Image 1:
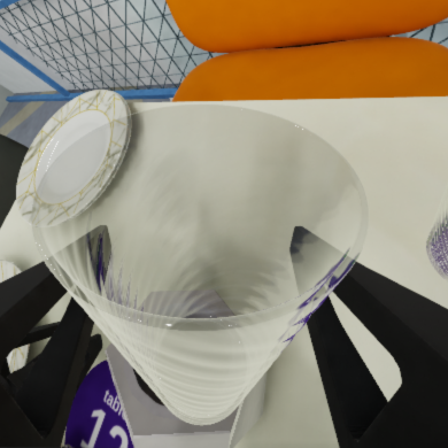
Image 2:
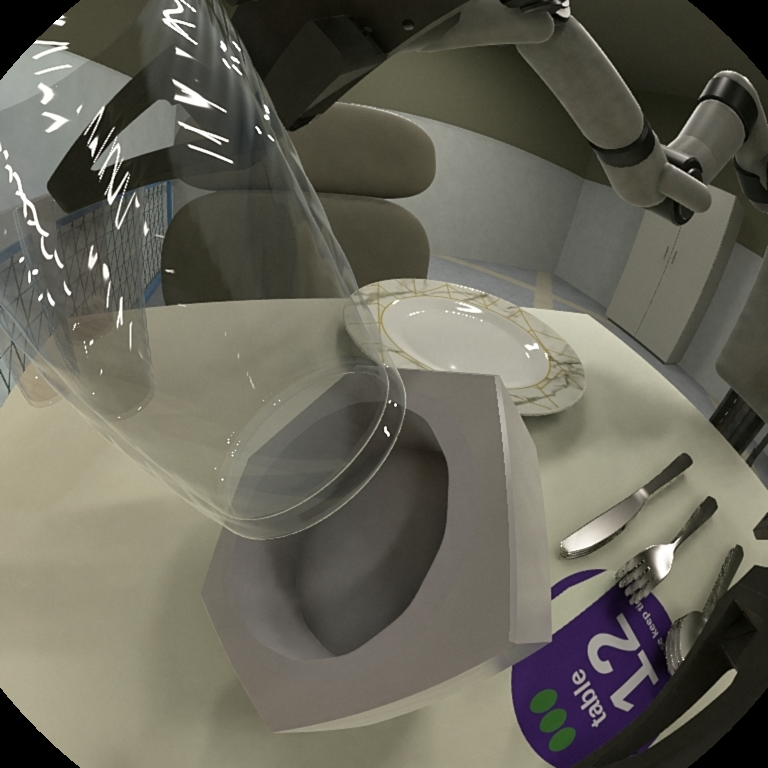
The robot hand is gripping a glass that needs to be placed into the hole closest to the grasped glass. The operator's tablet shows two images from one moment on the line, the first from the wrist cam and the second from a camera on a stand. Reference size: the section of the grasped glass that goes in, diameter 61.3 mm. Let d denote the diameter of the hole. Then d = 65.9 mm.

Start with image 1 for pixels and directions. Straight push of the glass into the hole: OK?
No. Swing the glass's back end 9° away from the viewer, pivoting on its leading end. Move the glass 12.1 mm to the left and 13.2 mm away from the viewer. Then slide it straight in.

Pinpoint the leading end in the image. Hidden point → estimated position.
[201, 362]

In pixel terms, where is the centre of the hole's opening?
[182, 347]

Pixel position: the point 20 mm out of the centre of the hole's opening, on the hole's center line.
[182, 328]

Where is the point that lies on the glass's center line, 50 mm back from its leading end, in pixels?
[201, 326]

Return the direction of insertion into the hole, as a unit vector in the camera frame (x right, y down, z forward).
[-0.02, 0.88, 0.48]

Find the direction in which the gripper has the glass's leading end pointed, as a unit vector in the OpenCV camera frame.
[0.01, 0.79, 0.61]

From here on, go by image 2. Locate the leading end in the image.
[303, 440]

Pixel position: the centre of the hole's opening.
[316, 516]

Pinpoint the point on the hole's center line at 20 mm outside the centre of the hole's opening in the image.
[247, 473]

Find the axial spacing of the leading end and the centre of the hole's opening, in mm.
7.3 mm

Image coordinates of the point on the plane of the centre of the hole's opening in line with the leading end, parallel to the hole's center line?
[322, 455]

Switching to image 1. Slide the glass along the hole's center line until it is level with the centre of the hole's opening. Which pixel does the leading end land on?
[201, 368]
